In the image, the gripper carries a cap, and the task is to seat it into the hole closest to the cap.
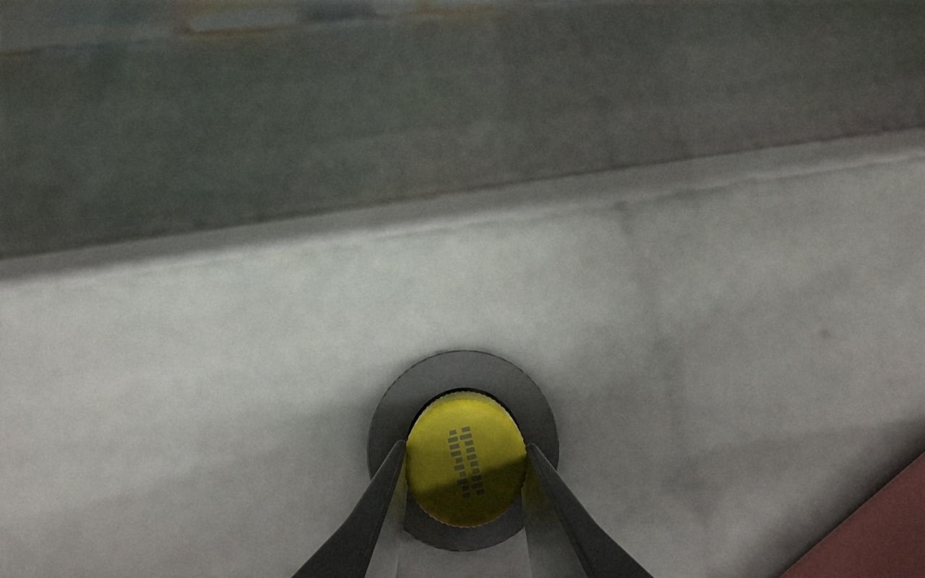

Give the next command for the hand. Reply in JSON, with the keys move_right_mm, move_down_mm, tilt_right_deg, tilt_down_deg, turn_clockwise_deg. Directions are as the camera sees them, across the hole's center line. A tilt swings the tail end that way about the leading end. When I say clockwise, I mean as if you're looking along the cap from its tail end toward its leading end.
{"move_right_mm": 0.1, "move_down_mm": 0.6, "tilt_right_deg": 5, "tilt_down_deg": -1, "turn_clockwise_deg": 0}
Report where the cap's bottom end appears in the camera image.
(465, 446)
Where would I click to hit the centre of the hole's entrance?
(464, 447)
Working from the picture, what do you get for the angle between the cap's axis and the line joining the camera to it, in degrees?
11°
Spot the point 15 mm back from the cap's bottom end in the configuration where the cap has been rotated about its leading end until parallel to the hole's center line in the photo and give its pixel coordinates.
(470, 458)
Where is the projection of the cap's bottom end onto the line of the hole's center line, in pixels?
(465, 448)
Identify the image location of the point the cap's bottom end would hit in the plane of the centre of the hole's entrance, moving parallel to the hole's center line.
(464, 445)
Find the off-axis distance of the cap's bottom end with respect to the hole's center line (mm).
1 mm
